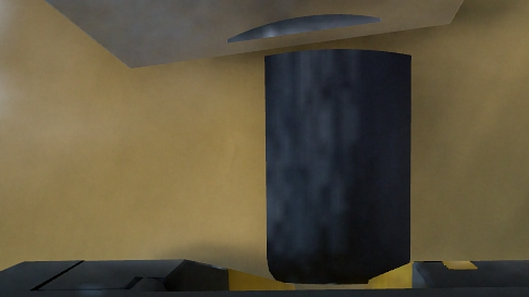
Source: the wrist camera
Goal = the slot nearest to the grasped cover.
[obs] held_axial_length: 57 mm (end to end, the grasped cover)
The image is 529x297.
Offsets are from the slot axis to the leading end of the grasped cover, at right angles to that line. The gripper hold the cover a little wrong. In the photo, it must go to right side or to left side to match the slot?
Left side
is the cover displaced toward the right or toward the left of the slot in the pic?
toward the right
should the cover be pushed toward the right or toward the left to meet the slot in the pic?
toward the left
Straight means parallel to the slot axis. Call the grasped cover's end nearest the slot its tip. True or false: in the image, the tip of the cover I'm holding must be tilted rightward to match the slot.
False
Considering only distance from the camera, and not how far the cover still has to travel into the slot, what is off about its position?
It is too far from the camera
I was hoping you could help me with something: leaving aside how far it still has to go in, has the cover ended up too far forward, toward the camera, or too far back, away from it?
back
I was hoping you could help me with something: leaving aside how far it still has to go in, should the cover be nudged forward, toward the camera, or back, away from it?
forward
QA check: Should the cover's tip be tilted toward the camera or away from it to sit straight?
The tip should be tilted 7.4° away from the camera.
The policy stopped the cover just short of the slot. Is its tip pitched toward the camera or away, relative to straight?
Its tip is pitched toward the camera.
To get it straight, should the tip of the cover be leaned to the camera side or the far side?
Lean it 7.4° to the far side.
